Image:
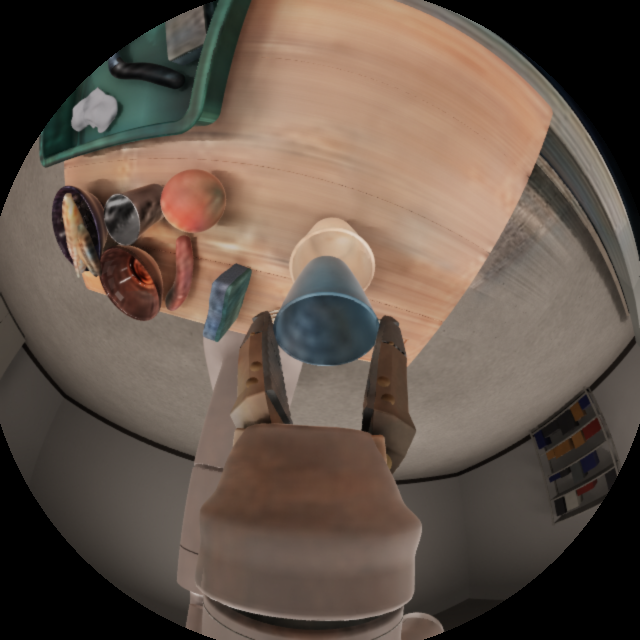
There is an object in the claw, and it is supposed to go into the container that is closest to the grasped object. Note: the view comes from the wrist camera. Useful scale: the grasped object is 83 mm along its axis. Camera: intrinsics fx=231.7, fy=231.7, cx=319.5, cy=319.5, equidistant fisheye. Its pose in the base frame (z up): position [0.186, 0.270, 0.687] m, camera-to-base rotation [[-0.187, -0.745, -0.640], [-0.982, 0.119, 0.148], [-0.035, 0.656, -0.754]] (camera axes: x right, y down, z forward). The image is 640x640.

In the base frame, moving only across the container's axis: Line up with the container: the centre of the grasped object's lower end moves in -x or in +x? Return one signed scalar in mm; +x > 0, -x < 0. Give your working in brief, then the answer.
Move right ≈ 5.7 mm, along [-0.17, -0.99, 0.00]
Move away from the camera ≈ -5.1 mm, along [-0.99, 0.17, 0.00]
x: 5.7 × -0.17 + -5.1 × -0.99 = 4.1 mm
Final answer: +4.1
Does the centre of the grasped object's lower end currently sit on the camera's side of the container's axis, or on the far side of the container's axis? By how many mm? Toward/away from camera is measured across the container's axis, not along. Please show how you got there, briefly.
Leading end at [326, 275], container at [332, 269]
Gap along the axis ≈ 3.0 mm
Pushed straight in, it lands at [326, 274]
Its miss has a component of 4.3 px away from the camera
Scale that way ≈ 0.84 px/mm
Offset = 4.3 / 0.84 = 5.1 mm
Final answer: Far side, 5.1 mm
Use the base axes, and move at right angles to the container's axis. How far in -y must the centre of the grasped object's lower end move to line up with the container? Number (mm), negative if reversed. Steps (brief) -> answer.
Move right ≈ 5.7 mm, along [-0.17, -0.99, 0.00]
Move away from the camera ≈ -5.1 mm, along [-0.99, 0.17, 0.00]
y: 5.7 × -0.99 + -5.1 × 0.17 = -6.5 mm
Final answer: +6.5
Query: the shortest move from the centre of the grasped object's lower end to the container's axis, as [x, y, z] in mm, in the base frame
[4.1, -6.5, 0.0]
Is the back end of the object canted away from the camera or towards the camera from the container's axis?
Away
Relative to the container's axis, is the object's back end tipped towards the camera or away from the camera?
Away
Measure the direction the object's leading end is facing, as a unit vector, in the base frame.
[0.05, 0.00, -1.00]
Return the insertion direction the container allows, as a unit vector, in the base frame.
[0.00, 0.00, -1.00]
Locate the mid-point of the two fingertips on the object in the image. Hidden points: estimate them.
[326, 320]
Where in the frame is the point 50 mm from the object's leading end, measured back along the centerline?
[326, 307]
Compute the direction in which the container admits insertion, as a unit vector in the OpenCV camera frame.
[0.03, -0.66, 0.75]
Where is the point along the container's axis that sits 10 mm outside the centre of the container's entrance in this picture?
[332, 274]
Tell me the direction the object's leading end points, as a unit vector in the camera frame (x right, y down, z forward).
[0.03, -0.69, 0.72]
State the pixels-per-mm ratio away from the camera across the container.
0.9
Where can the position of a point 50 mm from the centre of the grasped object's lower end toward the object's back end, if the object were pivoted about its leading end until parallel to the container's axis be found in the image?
[326, 305]
